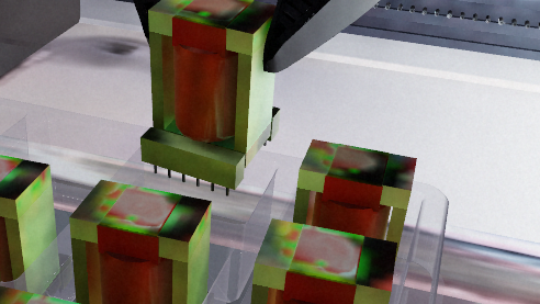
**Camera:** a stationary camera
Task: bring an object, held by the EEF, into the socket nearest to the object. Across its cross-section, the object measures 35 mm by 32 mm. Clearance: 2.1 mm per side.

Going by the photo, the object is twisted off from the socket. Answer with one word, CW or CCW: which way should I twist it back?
CCW
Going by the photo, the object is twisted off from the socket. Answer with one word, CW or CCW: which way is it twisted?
CW
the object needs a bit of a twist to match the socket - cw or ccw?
ccw
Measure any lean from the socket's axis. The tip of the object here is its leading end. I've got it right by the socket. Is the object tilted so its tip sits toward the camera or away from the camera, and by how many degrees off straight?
Tip away from the camera, 6°
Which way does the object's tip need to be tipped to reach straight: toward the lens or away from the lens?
Toward the lens, by 6°.
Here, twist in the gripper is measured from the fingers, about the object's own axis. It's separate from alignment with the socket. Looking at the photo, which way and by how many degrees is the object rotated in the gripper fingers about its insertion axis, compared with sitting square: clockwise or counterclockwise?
clockwise, 7°
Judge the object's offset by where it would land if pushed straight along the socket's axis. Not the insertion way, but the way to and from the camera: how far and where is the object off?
4.1 mm too far from the camera
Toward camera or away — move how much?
4.1 mm toward the camera.
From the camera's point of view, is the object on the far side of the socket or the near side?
The far side
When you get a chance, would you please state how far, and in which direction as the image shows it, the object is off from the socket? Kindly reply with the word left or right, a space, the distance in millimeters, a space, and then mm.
right 2.0 mm
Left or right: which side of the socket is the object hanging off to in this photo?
right
